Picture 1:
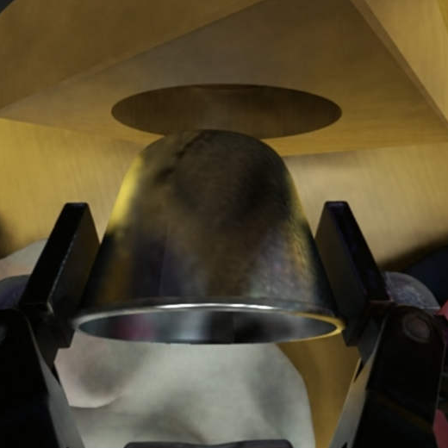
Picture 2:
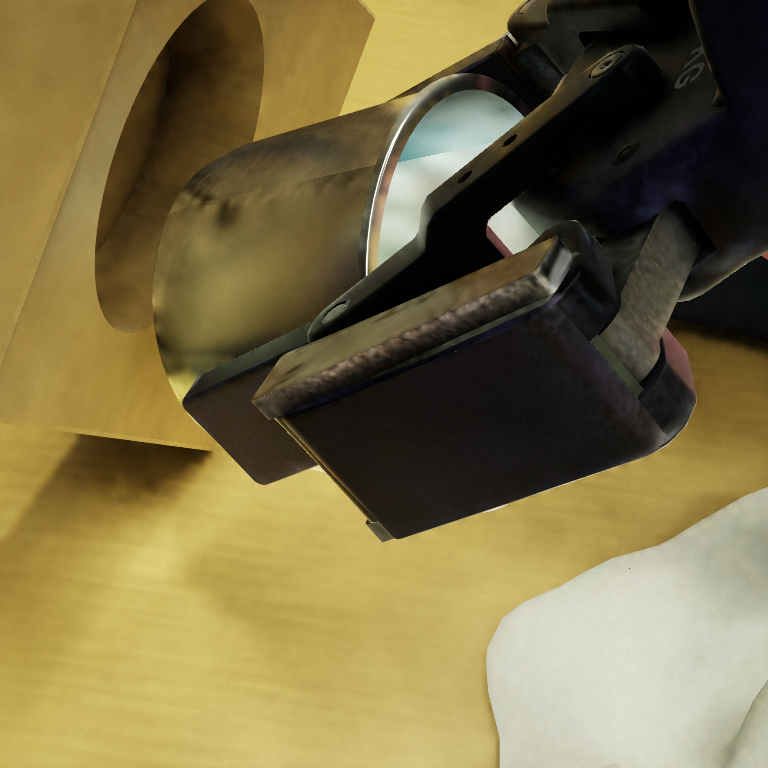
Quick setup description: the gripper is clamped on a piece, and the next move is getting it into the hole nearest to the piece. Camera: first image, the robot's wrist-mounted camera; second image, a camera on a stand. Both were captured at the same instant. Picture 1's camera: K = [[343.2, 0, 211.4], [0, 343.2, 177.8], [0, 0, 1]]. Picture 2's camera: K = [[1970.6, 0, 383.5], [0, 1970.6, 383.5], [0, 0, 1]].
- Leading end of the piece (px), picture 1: [208, 173]
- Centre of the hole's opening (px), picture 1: [225, 121]
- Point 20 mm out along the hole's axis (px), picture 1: [224, 185]
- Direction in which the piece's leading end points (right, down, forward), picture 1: [0.00, -0.86, 0.51]
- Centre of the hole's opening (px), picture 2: [184, 165]
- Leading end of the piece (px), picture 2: [238, 301]
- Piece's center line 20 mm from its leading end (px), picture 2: [322, 298]
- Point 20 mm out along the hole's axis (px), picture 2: [278, 199]
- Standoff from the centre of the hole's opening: 14.3 mm
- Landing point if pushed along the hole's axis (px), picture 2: [174, 277]
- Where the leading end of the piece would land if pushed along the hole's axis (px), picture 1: [209, 136]
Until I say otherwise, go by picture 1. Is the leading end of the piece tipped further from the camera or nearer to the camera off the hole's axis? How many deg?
Further, 27 degrees
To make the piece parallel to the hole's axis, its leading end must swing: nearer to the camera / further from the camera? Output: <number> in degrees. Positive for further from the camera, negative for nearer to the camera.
-27
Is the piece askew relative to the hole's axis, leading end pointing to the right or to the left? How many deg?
Left, 1 degree
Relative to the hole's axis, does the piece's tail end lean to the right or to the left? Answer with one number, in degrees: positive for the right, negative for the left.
+1
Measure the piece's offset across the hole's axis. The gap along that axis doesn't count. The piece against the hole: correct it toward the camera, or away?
toward the camera
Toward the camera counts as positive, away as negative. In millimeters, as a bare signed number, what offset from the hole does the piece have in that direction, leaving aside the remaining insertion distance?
-25.7
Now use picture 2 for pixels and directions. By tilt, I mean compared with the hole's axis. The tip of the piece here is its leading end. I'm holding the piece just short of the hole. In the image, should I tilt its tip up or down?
Up
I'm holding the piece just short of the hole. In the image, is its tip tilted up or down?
Down
